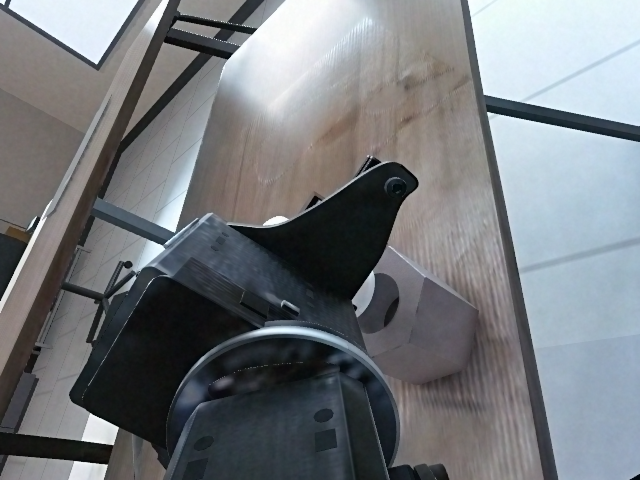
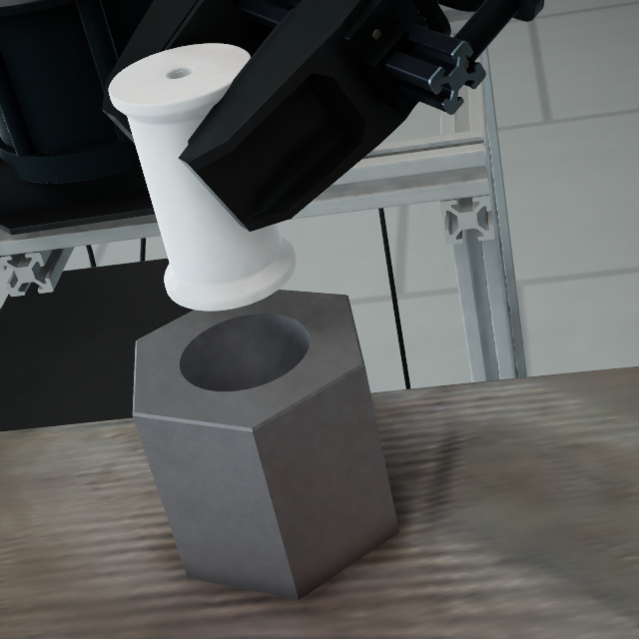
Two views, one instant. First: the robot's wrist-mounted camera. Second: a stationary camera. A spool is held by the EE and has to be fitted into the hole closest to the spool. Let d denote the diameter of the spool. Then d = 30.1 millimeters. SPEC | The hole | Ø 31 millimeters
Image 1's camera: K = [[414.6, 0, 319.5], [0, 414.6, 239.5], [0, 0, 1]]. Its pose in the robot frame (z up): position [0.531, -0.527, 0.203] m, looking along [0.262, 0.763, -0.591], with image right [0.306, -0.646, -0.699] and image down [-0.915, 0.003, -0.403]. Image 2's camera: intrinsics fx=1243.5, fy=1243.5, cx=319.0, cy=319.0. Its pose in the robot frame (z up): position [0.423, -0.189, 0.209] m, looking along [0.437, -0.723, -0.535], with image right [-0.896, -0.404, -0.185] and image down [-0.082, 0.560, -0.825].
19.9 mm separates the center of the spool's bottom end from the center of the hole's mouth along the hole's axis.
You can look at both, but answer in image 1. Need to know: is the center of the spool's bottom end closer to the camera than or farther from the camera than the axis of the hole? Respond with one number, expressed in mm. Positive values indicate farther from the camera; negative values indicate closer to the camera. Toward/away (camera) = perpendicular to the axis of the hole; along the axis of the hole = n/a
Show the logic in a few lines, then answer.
Image 1: leading end at (349, 290), hole at (373, 302)
Image 2: leading end at (231, 273), hole at (244, 351)
Let g be the gap along the axis, d the offset away from image 1's camera, and s the offset downward in image 1
s ≈ -0.1 mm
In image 1 it looks 12.0 mm out along the axis: 0.69 g + 0.73 d = 12.0
In image 2 it looks 17.6 mm out along the axis: 0.84 g - 0.36 d - 0.41 s = 17.6
Solving: g = 19.9 mm, d = -2.4 mm
=> -2.4

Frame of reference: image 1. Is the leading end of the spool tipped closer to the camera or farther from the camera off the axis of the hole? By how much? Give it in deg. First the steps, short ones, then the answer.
If it were straight, the spool would be seen about 47° from end-on
It's seen about 47° from end-on
Its back end leans 47 - 47 = 0°
=> 0°

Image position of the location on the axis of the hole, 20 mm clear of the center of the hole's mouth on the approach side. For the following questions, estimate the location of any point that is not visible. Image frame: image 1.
(346, 289)

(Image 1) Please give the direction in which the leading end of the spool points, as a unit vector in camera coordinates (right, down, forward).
[0.71, 0.39, 0.59]

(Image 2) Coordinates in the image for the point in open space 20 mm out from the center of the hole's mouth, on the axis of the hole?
(225, 278)

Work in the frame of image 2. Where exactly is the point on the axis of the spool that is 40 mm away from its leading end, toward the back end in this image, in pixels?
(189, 112)

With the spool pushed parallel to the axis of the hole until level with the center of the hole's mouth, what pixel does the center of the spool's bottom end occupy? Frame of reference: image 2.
(250, 345)

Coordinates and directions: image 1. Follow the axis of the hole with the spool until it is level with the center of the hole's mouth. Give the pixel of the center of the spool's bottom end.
(376, 303)
